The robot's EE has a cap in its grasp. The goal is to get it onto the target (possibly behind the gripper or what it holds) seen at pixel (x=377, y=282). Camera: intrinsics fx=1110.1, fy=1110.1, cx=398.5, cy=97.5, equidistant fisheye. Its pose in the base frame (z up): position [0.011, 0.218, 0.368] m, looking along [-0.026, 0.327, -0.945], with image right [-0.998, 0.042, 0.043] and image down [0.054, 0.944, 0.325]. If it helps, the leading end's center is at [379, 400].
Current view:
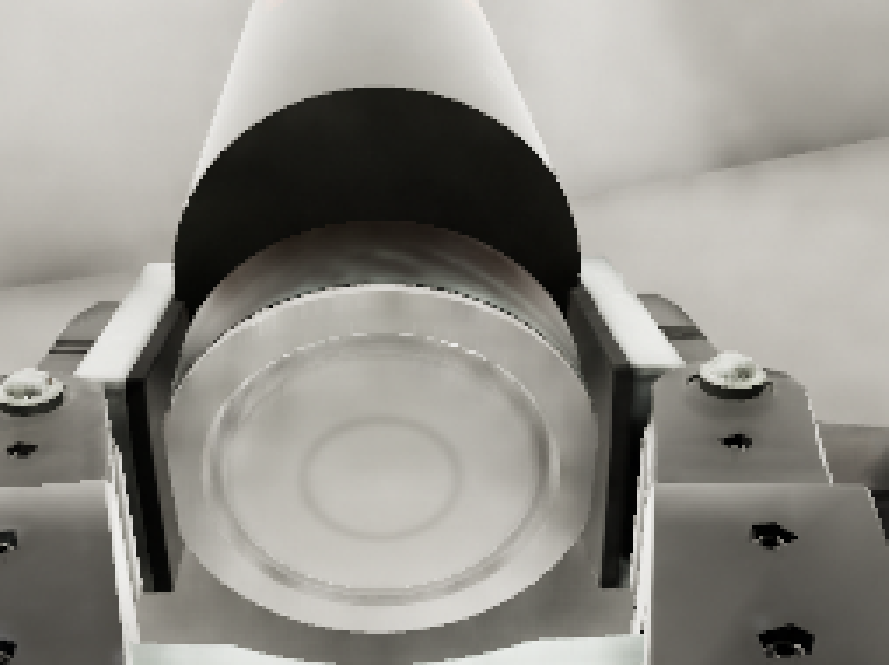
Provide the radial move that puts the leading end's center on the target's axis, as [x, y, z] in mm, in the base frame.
[-0.6, -11.6, 0.0]

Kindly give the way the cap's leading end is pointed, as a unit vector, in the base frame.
[-0.01, -0.01, -1.00]

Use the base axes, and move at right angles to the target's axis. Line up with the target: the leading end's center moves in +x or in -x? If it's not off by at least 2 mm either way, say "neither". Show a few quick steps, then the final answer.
Move right ≈ 0.5 mm, along [-1.00, 0.01, 0.00]
Move away from the camera ≈ -11.6 mm, along [0.01, 1.00, 0.00]
x: 0.5 × -1.0 + -11.6 × 0.01 = -0.6 mm
Final answer: neither

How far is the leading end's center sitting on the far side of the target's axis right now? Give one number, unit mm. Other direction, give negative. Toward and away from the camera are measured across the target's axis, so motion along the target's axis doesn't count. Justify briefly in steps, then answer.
Leading end at [379, 400], target at [377, 282]
Gap along the axis ≈ 3.5 mm
Pushed straight on, it lands at [378, 381]
Its miss has a component of 98.9 px away from the camera
Scale that way ≈ 8.55 px/mm
Offset = 98.9 / 8.55 = 11.6 mm
Final answer: +11.6

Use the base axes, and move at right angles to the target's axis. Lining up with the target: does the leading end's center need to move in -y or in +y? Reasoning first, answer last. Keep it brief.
Move right ≈ 0.5 mm, along [-1.00, 0.01, 0.00]
Move away from the camera ≈ -11.6 mm, along [0.01, 1.00, 0.00]
y: 0.5 × 0.01 + -11.6 × 1.0 = -11.6 mm
Final answer: -y

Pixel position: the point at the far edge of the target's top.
[386, 448]

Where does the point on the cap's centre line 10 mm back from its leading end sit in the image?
[380, 462]

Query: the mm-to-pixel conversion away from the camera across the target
9.0

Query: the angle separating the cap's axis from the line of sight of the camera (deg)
35°

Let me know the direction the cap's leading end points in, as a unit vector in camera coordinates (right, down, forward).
[-0.03, -0.33, 0.94]

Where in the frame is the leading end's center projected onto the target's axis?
[378, 300]
